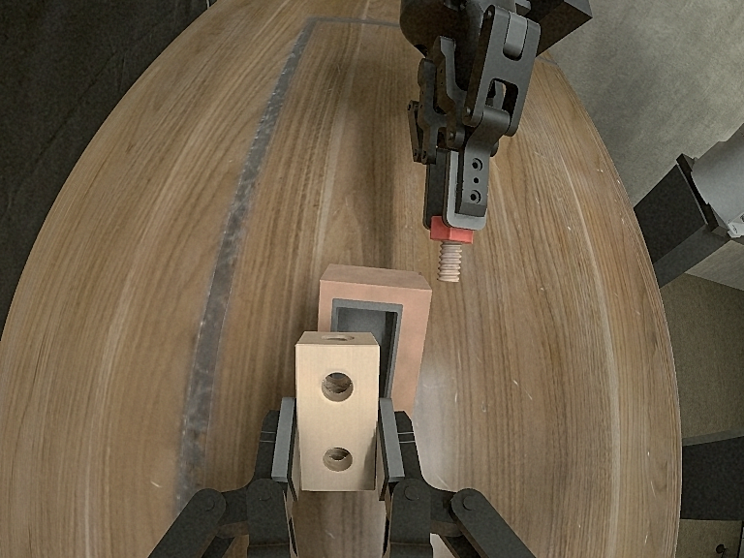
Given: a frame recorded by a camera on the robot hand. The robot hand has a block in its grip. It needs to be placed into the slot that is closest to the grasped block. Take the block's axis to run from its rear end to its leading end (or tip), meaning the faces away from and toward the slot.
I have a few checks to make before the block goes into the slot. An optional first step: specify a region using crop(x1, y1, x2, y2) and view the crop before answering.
crop(220, 210, 470, 460)
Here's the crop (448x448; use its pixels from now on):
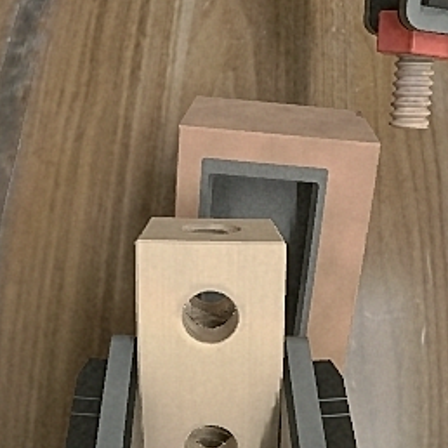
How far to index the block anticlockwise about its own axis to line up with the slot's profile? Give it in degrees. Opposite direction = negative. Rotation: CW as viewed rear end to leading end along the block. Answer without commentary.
-3
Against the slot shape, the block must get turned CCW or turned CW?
CW
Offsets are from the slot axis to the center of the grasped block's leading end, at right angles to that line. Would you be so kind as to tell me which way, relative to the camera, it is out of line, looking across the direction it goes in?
Away from the camera
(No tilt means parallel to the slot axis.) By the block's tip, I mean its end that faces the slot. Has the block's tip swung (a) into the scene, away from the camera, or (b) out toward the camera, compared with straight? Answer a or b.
a
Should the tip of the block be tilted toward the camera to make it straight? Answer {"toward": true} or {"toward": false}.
{"toward": true}
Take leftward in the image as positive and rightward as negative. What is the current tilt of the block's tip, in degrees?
4°
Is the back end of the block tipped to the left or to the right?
right
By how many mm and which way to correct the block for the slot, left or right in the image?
10 mm right
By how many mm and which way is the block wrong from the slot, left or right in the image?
10 mm left
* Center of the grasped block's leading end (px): (210, 337)
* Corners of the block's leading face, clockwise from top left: (150, 216), (272, 218), (267, 441), (155, 441)
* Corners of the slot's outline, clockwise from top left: (208, 172), (319, 182), (295, 366), (198, 358)
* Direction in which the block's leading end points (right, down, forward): [-0.10, 0.00, 1.00]
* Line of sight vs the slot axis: 28 degrees
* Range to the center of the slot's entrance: 18.2 cm
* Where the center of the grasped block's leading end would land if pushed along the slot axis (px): (219, 281)
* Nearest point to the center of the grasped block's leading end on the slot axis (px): (251, 334)
